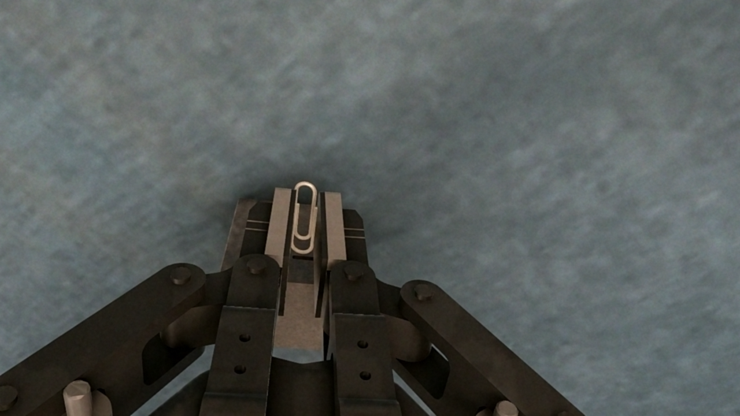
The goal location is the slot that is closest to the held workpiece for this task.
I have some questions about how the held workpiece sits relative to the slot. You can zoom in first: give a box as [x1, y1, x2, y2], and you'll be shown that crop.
[230, 150, 380, 300]
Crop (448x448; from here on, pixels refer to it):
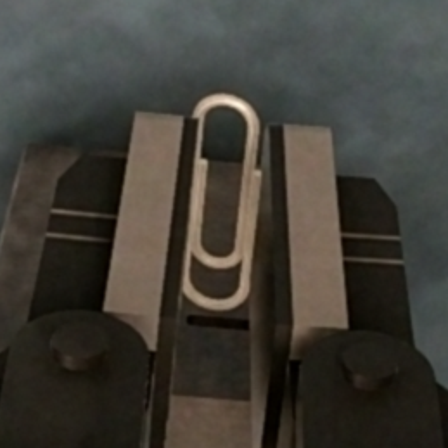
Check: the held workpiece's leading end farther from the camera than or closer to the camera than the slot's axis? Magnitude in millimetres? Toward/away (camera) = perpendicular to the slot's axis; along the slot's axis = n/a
Closer, 4 mm
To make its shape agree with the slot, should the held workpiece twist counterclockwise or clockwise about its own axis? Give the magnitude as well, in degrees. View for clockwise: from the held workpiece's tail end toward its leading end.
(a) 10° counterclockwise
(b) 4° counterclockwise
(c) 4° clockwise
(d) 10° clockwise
a
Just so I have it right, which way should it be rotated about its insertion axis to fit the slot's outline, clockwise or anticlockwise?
Anticlockwise
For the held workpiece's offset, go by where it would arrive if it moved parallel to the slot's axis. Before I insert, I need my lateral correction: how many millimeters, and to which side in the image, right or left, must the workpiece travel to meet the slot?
2 mm, right
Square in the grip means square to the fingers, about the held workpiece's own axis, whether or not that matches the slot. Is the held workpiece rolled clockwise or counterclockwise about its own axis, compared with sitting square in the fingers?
Clockwise
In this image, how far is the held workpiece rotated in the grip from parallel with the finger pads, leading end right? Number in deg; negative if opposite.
0
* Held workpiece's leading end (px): x=211, y=308
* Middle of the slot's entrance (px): x=225, y=323
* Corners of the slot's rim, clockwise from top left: x=186, y=314, x=264, y=321, x=263, y=331, x=185, y=325
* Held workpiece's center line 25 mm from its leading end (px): x=230, y=124
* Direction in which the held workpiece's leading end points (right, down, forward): [-0.14, 0.82, 0.55]
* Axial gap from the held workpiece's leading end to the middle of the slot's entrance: 5 mm
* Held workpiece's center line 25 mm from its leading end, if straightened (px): x=229, y=122
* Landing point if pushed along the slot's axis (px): x=207, y=345
